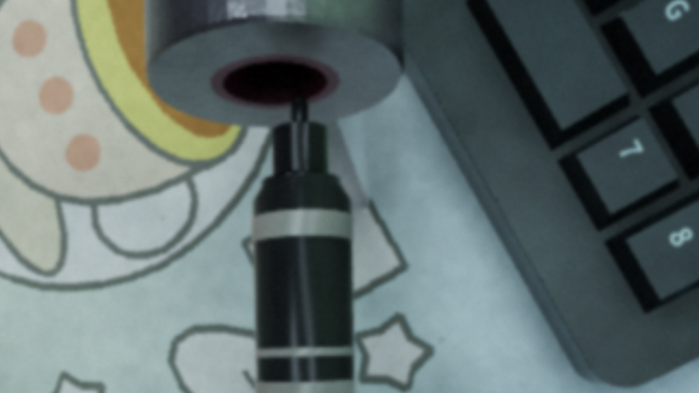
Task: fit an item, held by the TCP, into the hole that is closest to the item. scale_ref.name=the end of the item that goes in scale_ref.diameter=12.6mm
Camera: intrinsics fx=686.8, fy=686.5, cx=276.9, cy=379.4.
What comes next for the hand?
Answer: Move the item 3.0 mm left and 3.0 mm away from the camera. Then guide it straight in.
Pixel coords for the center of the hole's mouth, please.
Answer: [275, 84]
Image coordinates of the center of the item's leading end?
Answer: [299, 96]
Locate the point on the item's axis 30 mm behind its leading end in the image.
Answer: [304, 339]
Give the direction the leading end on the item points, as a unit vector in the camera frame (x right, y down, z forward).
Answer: [-0.02, -1.00, -0.04]
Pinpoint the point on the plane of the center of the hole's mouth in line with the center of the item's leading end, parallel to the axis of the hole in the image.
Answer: [298, 73]
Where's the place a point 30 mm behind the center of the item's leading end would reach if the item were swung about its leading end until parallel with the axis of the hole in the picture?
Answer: [303, 338]
